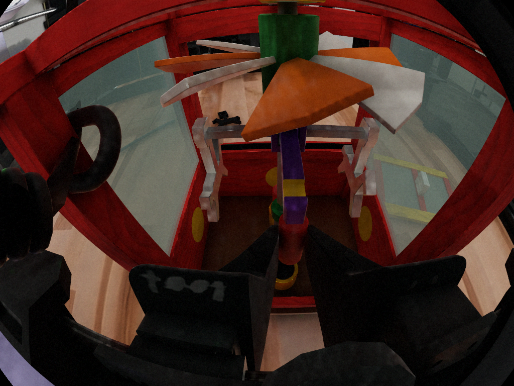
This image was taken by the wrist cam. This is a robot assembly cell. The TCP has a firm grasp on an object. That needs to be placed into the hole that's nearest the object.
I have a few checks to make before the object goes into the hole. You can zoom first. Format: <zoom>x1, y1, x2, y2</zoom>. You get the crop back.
<zoom>240, 190, 340, 290</zoom>
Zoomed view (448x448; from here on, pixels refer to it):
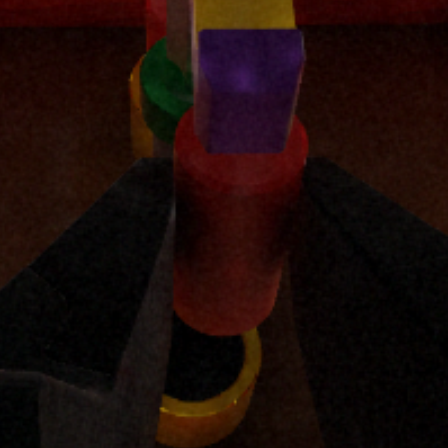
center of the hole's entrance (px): (192, 351)
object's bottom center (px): (222, 291)
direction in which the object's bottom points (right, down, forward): [0.05, 0.72, 0.69]

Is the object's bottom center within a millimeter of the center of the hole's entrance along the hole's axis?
no
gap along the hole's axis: 16.8 mm
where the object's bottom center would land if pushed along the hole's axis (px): (214, 337)
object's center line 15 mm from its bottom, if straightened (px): (229, 239)

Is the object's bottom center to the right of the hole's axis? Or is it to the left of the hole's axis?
right

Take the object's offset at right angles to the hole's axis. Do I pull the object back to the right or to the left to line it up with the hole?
left

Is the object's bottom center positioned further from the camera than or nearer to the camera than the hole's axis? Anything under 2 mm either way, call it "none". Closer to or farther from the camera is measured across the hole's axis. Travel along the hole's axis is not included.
further

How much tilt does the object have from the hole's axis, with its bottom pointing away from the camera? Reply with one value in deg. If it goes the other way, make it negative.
-6

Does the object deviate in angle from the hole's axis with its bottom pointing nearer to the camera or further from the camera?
nearer
